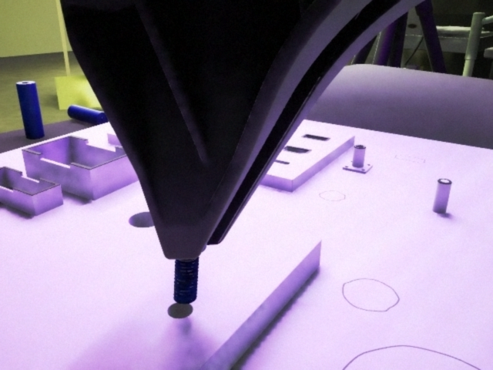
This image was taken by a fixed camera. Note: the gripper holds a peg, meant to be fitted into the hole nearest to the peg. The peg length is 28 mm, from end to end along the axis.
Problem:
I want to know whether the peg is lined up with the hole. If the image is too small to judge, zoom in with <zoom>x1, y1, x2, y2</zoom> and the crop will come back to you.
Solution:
<zoom>130, 230, 240, 340</zoom>
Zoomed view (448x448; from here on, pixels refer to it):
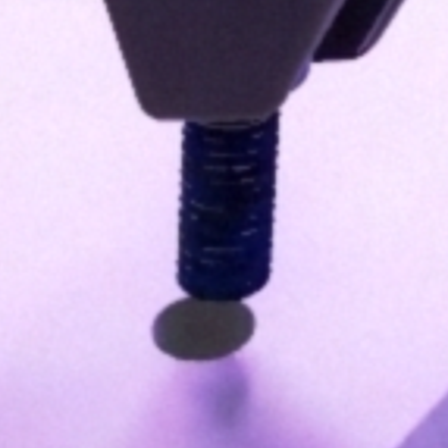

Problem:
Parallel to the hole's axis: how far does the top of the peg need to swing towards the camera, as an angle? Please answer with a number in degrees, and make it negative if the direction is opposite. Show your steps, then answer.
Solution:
Leading end at [223, 278]
10 mm back along its center line: [228, 175]
If it were straight, that would be at [218, 178]
The difference has a component of 2.6 px further from the camera
At about 6.86 px/mm, that's 2.6 / 6.86 = 0.4 mm
Its top leans asin(0.4 / 10) = 2° that way, so its leading end points nearer to the camera
=> 2

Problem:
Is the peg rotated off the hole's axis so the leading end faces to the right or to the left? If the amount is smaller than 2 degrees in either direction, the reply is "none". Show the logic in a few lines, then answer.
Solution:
Leading end at [223, 278]
10 mm back along its center line: [228, 175]
If it were straight, that would be at [218, 178]
The difference has a component of 10.7 px to the right
At about 12.25 px/mm, that's 10.7 / 12.25 = 0.9 mm
Its top leans asin(0.9 / 10) = 5° that way, so its leading end points to the left
=> Left

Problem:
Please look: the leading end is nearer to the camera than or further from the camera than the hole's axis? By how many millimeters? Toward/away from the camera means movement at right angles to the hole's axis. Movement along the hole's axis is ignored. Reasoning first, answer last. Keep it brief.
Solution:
Leading end at [223, 278], hole at [203, 325]
Gap along the axis ≈ 7.0 mm
Pushed straight in, it lands at [227, 345]
Its miss has a component of 21.8 px nearer to the camera
Scale that way ≈ 7.43 px/mm
Offset = 21.8 / 7.43 = 2.9 mm
=> Nearer, 2.9 mm

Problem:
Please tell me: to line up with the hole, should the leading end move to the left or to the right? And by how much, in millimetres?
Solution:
Left, 1.9 mm

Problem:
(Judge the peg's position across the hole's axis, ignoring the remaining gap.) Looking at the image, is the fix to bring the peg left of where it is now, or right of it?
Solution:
The fix is to bring it left.

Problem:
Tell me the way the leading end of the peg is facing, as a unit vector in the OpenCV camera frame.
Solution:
[-0.09, 0.93, 0.34]

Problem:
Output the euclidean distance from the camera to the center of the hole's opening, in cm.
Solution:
16.9 cm

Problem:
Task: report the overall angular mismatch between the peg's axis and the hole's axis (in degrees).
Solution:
5 degrees
